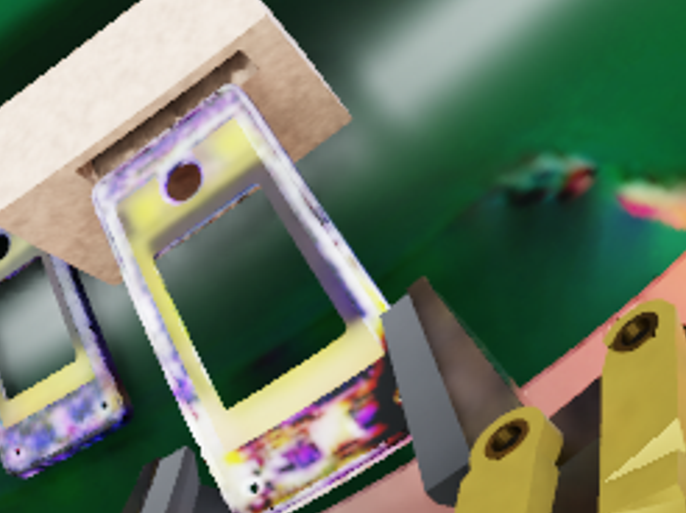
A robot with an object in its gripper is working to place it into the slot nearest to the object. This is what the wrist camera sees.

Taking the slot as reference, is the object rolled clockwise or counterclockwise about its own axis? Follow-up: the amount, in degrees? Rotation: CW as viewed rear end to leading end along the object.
Counterclockwise, 2°

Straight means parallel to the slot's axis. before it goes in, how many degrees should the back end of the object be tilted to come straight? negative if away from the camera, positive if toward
+2°

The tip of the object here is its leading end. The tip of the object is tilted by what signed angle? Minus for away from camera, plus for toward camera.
+2°

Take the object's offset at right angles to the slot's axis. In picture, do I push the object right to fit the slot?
Yes

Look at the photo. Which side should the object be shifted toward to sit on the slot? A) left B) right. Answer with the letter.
B
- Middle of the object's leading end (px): x=164, y=139
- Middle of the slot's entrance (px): x=166, y=121
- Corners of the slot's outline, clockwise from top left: x=73, y=171, x=240, y=48, x=260, y=69, x=98, y=187
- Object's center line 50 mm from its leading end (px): x=239, y=282
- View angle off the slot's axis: 49°
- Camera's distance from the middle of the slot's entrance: 21.8 cm
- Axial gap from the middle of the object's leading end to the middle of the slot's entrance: 3 mm
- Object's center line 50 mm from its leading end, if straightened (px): x=234, y=281
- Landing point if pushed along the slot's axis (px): x=160, y=132
